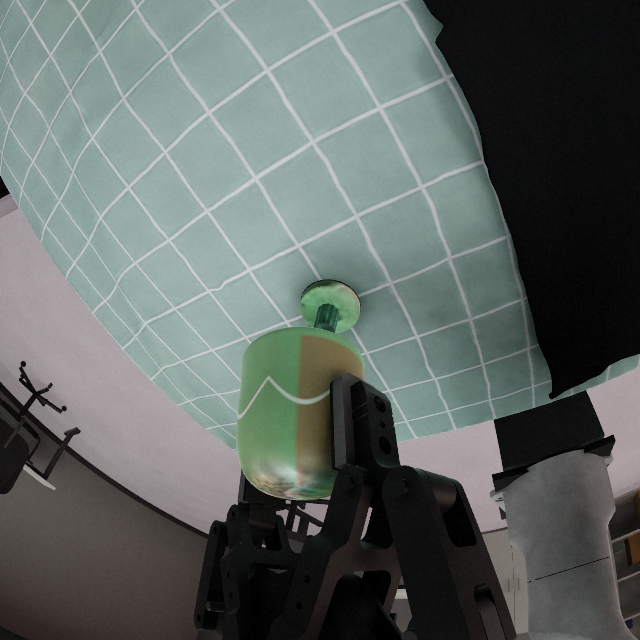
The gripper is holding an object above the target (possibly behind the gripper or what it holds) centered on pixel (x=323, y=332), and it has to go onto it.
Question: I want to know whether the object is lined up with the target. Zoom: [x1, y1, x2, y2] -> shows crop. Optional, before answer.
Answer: [180, 250, 410, 480]
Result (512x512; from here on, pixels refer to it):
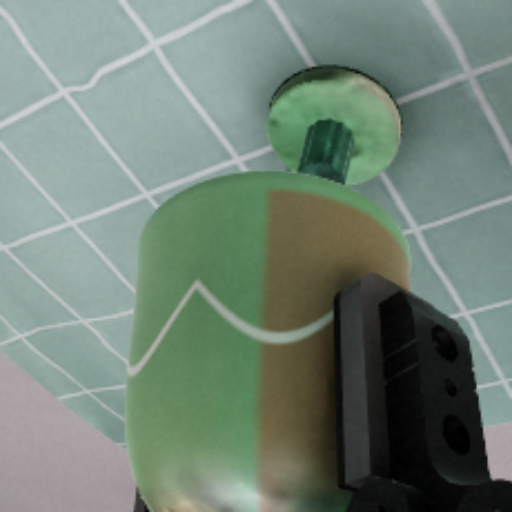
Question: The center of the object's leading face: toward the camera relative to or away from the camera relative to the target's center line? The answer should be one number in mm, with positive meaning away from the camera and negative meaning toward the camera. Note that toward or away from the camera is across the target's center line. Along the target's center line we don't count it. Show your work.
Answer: Leading end at [273, 266], target at [319, 182]
Gap along the axis ≈ 34.8 mm
Pushed straight on, it lands at [300, 168]
Its miss has a component of 9.3 px toward the camera
Scale that way ≈ 2.93 px/mm
Offset = 9.3 / 2.93 = 3.2 mm
So: -3.2
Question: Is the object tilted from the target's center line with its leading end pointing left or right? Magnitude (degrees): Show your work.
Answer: Leading end at [273, 266]
50 mm back along its center line: [266, 478]
If it were straight, that would be at [218, 465]
The difference has a component of 50.1 px right
At about 5.58 px/mm, that's 50.1 / 5.58 = 9.0 mm
Its rear end leans asin(9.0 / 50) = 10° that way, so its leading end points left
So: Left, 10°
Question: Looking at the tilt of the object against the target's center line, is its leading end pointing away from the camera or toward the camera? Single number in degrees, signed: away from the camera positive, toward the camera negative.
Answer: -3
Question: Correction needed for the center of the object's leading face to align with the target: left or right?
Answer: Right
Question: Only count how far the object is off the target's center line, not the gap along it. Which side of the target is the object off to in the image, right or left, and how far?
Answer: Left, 5.7 mm
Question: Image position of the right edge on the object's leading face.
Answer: [404, 279]
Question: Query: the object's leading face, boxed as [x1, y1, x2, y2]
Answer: [138, 167, 409, 339]
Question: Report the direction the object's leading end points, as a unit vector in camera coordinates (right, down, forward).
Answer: [-0.01, -0.68, 0.73]
